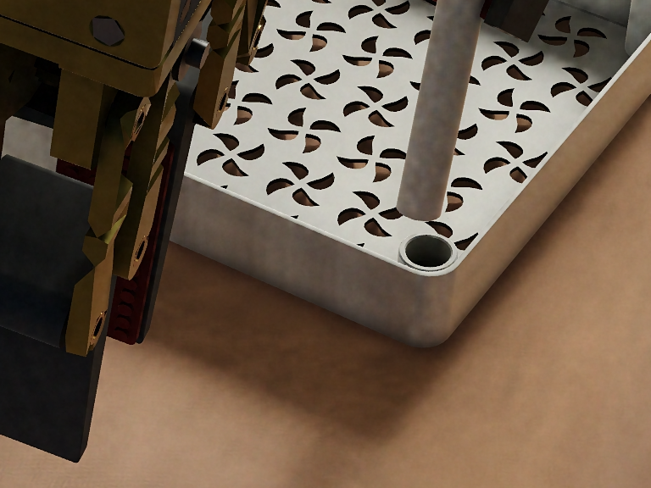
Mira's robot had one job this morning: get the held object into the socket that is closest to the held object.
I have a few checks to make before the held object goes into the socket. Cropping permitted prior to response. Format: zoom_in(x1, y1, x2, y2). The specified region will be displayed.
zoom_in(280, 50, 550, 320)
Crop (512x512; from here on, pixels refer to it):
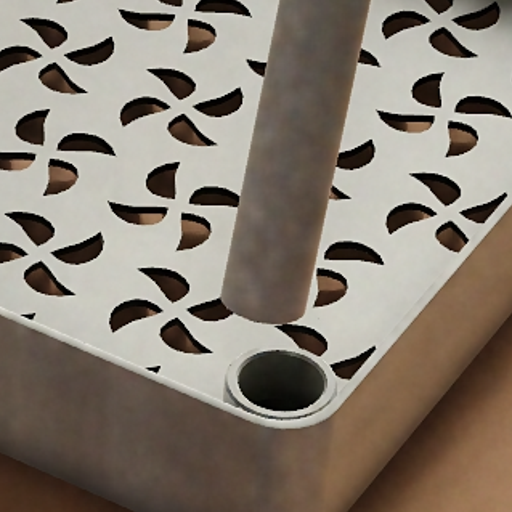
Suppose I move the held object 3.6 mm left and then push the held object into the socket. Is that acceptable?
No. That move goes the wrong way. Swing the held object's upper end 5.9° left and 13.8° towards the camera, pivoting on its leading end. Move the held object 3.6 mm right. Then push it straight in.
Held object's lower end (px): (262, 304)
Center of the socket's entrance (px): (281, 380)
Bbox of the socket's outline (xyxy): [237, 352, 324, 410]
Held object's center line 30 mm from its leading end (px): (301, 113)
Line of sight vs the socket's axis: 48.5°
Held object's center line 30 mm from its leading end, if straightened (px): (277, 137)
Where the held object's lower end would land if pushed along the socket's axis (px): (256, 377)
